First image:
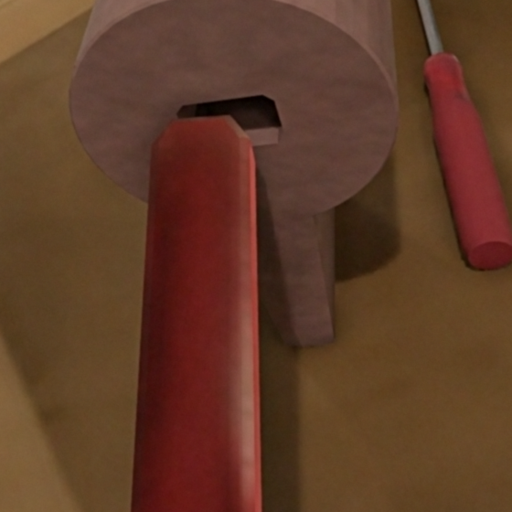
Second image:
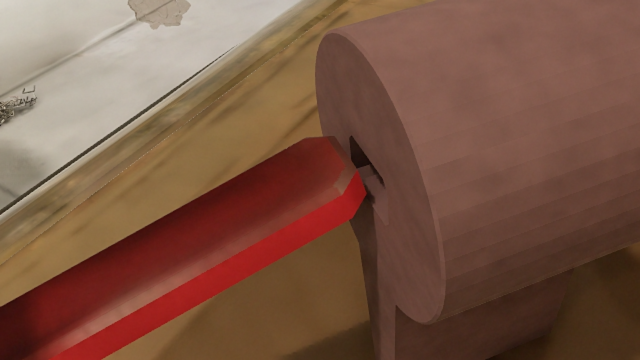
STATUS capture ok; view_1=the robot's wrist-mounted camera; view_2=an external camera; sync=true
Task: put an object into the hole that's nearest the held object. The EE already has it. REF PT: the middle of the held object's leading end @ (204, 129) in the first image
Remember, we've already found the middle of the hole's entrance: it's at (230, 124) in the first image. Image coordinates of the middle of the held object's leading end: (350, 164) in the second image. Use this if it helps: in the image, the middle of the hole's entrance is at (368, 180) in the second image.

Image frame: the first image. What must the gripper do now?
Swing the object's tail end 5° to the left and 13° toward the viewer, pivoting on its leading end. Turn it 8° anticlockwise, as seen from its tail end. Shift the object 0.55 cm to the right. Then push it straight in.
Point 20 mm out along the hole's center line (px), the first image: (222, 194)
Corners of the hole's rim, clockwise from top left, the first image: (173, 106), (272, 93), (287, 142), (192, 153)
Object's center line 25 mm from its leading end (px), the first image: (201, 235)
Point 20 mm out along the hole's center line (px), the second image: (288, 206)
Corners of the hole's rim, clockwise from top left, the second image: (348, 130), (386, 184), (389, 231), (352, 176)
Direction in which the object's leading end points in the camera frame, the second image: [0.88, -0.48, 0.04]
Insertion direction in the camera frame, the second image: [0.93, -0.31, 0.20]
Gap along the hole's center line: 0.22 cm
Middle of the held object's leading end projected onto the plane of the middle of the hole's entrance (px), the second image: (359, 162)
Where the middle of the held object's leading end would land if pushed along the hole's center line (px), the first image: (205, 122)
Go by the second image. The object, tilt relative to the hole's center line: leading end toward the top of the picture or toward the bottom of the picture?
Up
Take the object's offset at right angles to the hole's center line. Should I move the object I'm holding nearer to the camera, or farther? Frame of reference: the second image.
I should move it nearer.
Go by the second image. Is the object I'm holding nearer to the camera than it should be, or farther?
It's farther than it should be.
